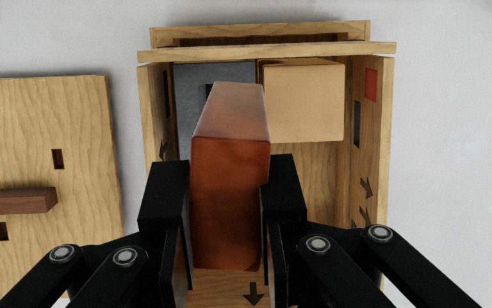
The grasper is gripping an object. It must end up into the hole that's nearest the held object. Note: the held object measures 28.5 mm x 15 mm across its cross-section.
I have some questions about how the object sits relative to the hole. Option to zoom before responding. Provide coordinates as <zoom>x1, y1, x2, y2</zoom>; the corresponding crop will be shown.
<zoom>100, 10, 360, 270</zoom>
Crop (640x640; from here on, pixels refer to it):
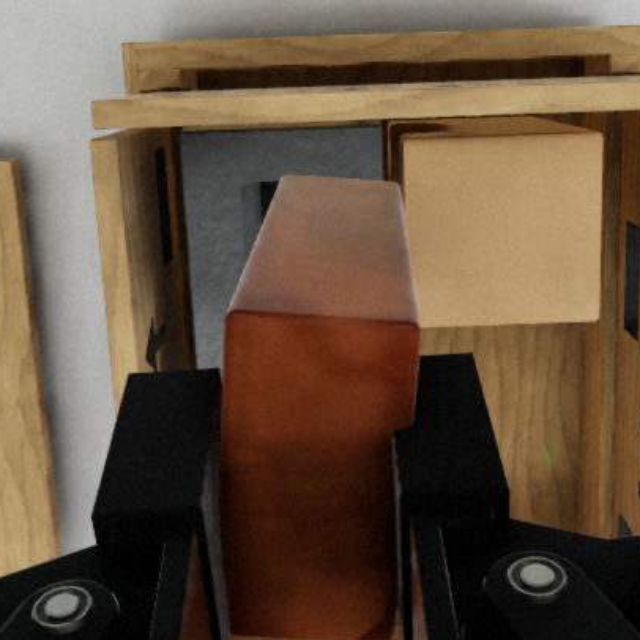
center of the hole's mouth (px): (298, 278)
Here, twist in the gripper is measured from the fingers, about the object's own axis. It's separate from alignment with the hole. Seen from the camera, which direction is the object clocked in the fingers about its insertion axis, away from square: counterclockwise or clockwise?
clockwise
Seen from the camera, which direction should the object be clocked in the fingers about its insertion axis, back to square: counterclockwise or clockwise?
counterclockwise
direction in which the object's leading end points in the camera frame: [0.01, -0.33, 0.94]
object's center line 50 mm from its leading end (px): (317, 445)
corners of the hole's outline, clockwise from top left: (240, 182), (347, 178), (354, 370), (251, 374)
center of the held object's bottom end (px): (334, 286)
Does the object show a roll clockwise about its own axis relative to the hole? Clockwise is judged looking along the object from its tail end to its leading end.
yes
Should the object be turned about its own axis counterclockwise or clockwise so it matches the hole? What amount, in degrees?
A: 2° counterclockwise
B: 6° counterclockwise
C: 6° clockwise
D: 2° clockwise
B
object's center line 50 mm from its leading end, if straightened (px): (328, 398)
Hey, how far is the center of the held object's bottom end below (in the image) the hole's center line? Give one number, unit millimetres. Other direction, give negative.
-3.6
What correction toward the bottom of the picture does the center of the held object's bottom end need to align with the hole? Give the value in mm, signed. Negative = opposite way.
3.6
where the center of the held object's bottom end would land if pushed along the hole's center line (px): (335, 254)
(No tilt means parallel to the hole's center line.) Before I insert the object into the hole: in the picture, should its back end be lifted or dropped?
Lifted
